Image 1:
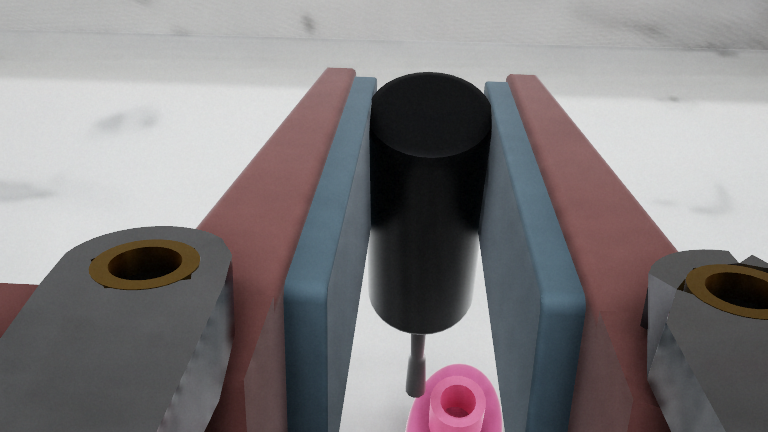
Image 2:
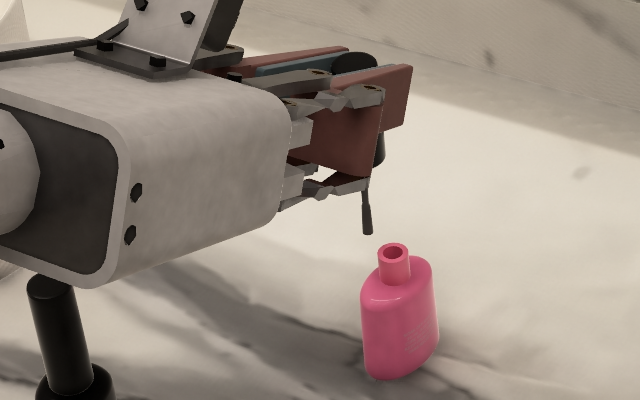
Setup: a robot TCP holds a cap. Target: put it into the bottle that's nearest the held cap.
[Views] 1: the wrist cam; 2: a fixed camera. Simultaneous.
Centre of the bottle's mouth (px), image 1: (458, 400)
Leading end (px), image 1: (415, 388)
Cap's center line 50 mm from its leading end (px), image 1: (424, 225)
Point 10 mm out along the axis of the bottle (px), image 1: (461, 378)
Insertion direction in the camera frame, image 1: [0.01, 0.62, 0.78]
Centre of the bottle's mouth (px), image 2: (392, 252)
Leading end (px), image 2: (368, 231)
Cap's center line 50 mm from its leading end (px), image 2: (358, 117)
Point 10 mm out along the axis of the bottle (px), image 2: (390, 231)
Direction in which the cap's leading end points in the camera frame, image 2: [0.08, 0.79, 0.61]
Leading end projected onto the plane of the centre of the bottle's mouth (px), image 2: (369, 248)
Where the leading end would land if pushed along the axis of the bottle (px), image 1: (414, 405)
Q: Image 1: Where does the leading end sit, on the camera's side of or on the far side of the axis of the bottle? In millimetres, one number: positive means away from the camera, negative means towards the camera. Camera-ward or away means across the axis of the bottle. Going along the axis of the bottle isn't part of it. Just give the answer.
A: -2.1
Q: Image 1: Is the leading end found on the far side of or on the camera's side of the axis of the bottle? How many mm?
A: Camera's side, 2.1 mm
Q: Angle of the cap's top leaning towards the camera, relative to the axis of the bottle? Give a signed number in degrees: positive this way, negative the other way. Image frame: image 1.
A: -1.2
